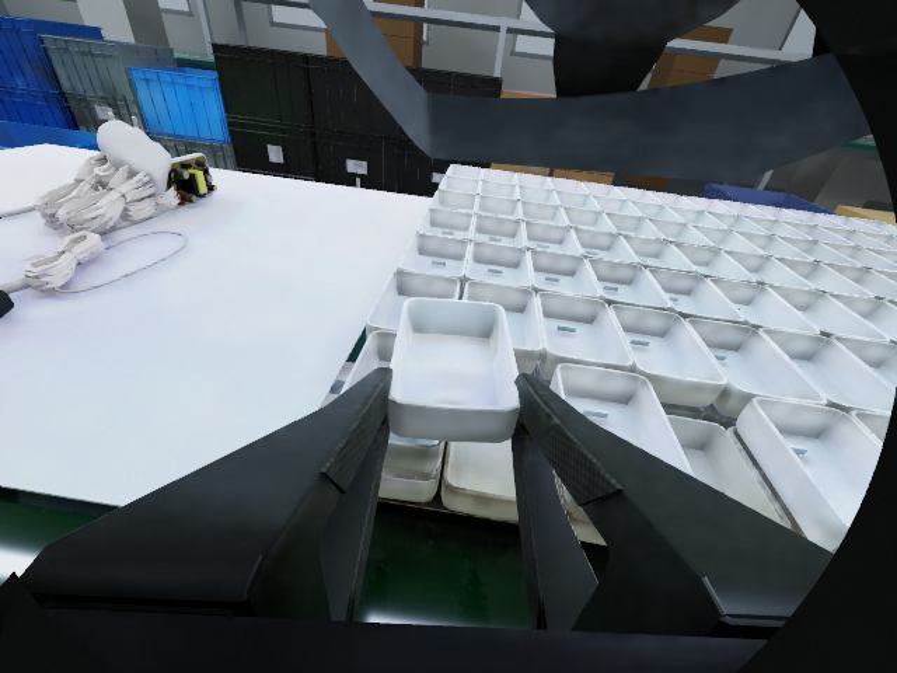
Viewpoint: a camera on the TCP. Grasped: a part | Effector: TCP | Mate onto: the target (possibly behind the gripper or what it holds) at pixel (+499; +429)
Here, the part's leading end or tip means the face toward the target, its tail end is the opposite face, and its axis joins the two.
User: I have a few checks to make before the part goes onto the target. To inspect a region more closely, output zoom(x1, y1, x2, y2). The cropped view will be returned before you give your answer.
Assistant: zoom(220, 273, 620, 673)
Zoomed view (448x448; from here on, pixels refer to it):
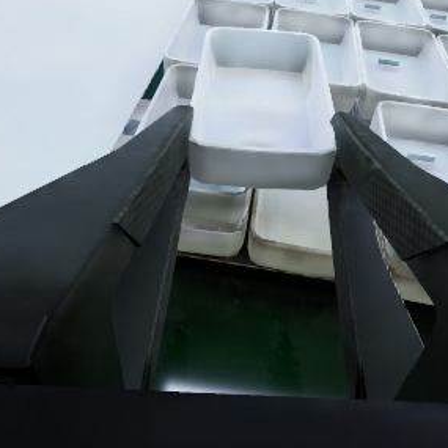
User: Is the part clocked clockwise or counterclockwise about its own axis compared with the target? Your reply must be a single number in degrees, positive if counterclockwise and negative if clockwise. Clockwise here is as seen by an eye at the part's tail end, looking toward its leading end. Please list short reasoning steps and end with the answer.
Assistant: Across its leading end, its midline runs from (204, 119) to (311, 126)
Matched to the target, that would run from (205, 115) to (311, 130)
So it's rolled about 6° counterclockwise
Answer: 6
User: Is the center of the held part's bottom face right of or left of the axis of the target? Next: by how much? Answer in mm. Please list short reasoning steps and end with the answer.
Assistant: Leading end at (258, 122), target at (313, 174)
Gap along the axis ≈ 22.5 mm
Pushed straight on, it lands at (251, 170)
Its miss has a component of 61.1 px left
Scale that way ≈ 2.86 px/mm
Offset = 61.1 / 2.86 = 21.4 mm
Answer: left, 21.4 mm
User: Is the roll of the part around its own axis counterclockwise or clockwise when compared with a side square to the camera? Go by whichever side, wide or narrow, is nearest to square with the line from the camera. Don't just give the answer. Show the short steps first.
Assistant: Across its leading end, its midline runs from (204, 119) to (311, 126)
Square to the camera, that would run from (205, 116) to (311, 128)
So it's rolled about 4° counterclockwise
Answer: counterclockwise
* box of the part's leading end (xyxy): [193, 69, 321, 195]
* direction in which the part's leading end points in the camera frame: [-0.08, 0.82, 0.57]
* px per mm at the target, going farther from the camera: 2.1
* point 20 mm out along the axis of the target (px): (323, 133)
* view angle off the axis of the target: 43°
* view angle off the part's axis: 48°
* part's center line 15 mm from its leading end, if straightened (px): (263, 85)
